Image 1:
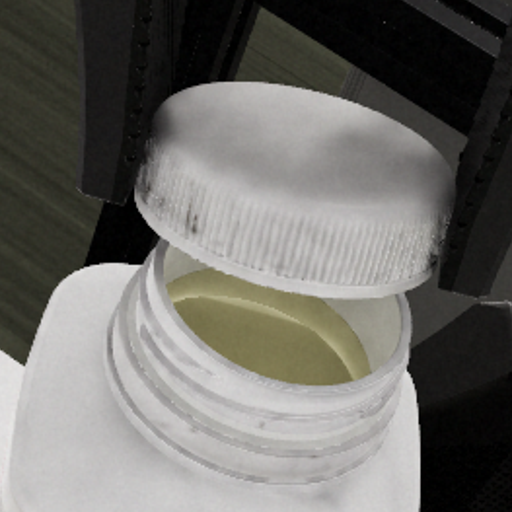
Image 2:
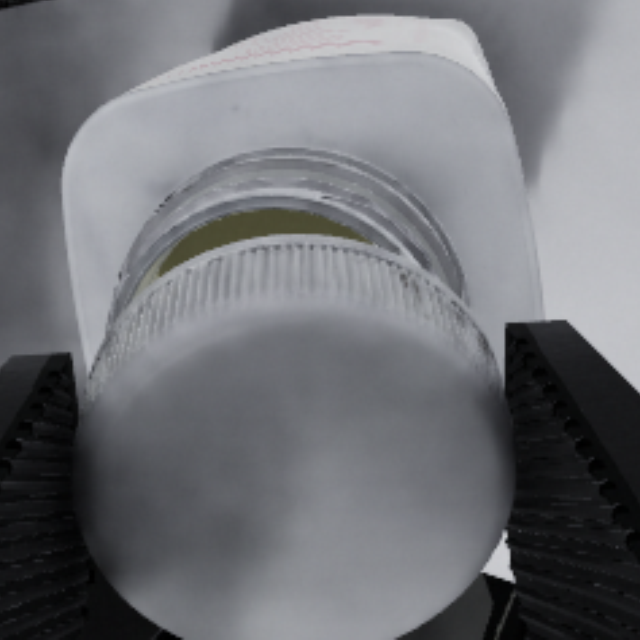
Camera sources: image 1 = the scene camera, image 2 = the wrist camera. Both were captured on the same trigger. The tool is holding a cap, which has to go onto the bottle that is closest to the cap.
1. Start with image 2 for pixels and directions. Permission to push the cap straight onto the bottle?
Not yet. Tilt the cap's tail end 11.4° left and 11.7° closer to the camera, pivoting on its leading end. Shift the cap 3.7 mm left and 1.2 mm closer to the camera. Then guide it straight on.
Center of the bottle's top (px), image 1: (284, 290)
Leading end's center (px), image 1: (286, 222)
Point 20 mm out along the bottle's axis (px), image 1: (333, 177)
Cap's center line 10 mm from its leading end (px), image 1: (304, 151)
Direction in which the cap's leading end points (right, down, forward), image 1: [-0.20, 0.87, 0.46]
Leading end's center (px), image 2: (296, 419)
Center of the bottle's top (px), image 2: (275, 364)
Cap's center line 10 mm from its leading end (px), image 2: (297, 486)
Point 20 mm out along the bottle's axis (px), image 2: (245, 438)
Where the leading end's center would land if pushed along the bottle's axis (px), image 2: (306, 388)
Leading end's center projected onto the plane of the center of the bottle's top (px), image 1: (266, 271)
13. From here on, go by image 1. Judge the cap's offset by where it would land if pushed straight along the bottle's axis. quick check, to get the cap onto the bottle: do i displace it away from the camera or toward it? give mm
toward the camera, 2.2 mm
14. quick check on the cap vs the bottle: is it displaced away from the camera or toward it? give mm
away from the camera, 2.2 mm
